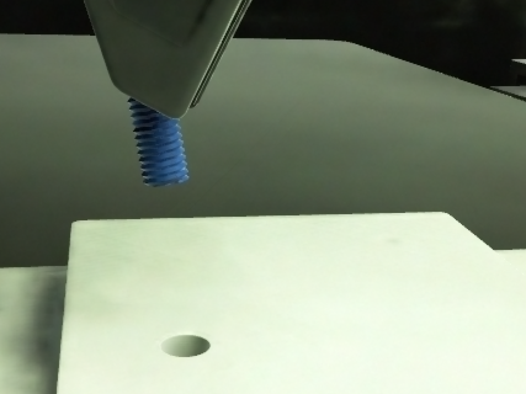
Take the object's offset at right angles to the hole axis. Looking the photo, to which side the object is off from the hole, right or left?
Left
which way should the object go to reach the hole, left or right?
right
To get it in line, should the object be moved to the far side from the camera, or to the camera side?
To the camera side, 1.5 mm.
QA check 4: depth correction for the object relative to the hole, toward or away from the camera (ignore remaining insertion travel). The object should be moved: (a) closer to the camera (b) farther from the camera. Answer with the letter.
a
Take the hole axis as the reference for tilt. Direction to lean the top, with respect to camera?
Toward the camera.
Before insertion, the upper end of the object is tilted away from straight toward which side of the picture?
Left
